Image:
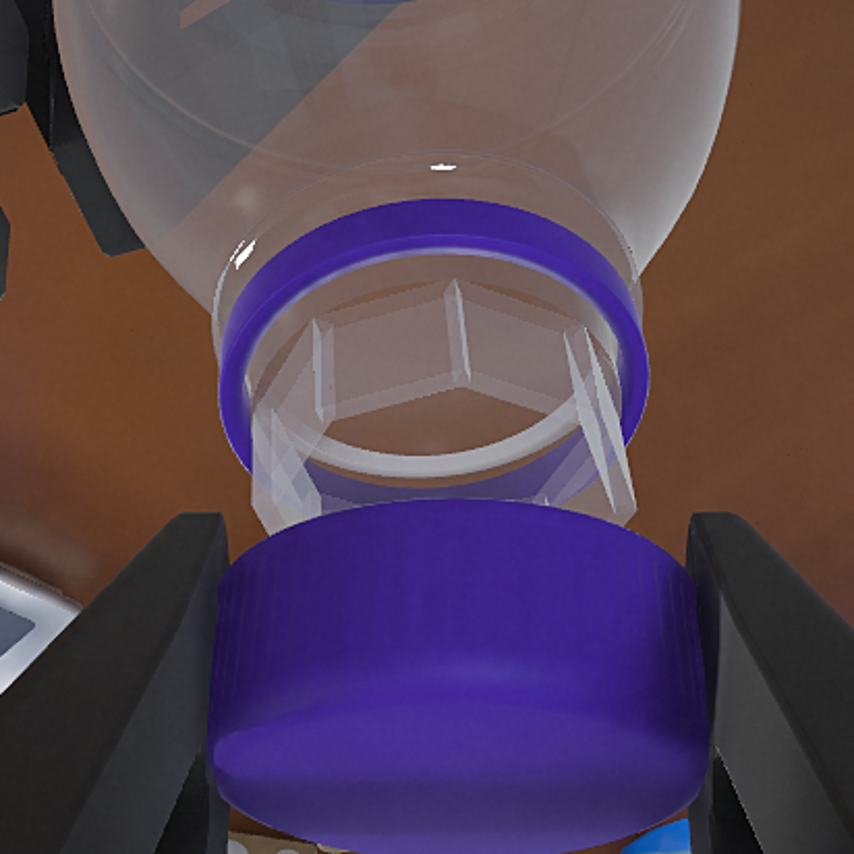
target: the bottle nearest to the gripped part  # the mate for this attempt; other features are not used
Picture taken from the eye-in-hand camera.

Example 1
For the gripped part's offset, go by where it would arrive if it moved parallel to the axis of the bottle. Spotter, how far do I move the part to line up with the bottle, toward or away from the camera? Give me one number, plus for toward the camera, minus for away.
+2.0 mm

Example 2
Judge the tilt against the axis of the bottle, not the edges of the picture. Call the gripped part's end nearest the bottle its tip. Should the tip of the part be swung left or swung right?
It should be swung left.

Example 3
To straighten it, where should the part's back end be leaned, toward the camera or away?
It should be leaned toward the camera.

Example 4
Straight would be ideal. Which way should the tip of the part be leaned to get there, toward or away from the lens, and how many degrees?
Away from the lens, 13°

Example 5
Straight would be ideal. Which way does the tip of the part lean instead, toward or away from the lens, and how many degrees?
Toward the lens, 13°
